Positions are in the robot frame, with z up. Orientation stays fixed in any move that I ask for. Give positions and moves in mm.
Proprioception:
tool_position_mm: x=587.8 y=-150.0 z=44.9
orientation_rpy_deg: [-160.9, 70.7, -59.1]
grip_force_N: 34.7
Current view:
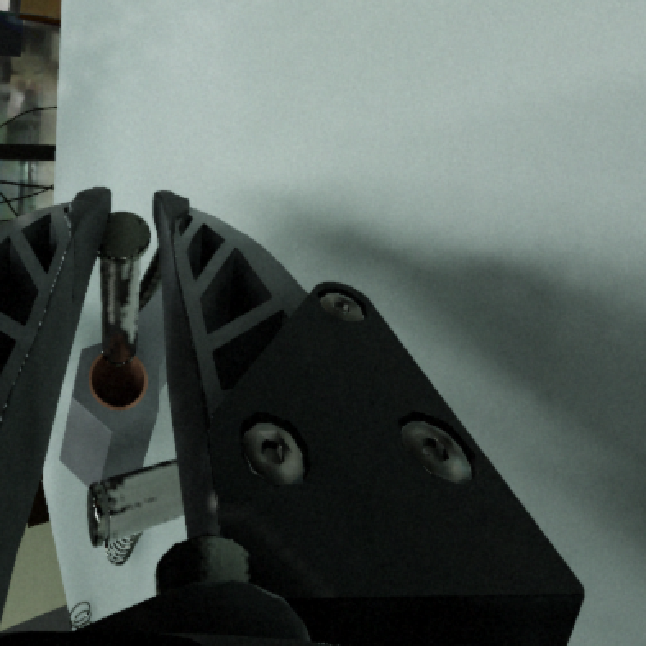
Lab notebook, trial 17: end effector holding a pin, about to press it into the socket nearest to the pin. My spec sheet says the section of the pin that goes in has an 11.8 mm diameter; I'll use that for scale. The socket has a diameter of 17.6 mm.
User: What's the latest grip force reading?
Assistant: 34.7 N
